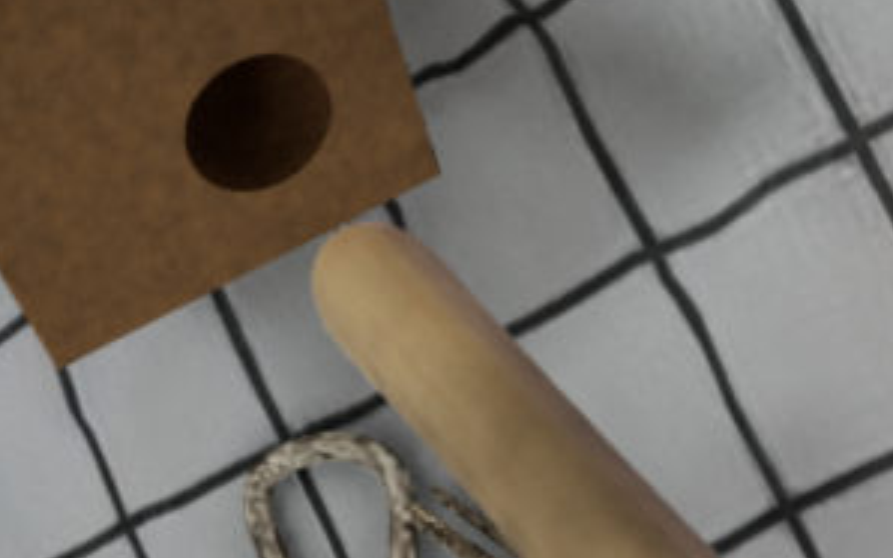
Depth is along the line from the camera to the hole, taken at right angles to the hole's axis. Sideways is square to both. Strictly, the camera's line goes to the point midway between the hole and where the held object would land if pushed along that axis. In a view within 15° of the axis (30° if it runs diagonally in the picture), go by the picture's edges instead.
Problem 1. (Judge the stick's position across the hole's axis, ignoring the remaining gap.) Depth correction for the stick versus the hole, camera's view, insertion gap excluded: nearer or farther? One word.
nearer
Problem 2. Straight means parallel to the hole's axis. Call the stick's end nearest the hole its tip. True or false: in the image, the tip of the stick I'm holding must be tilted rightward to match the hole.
True
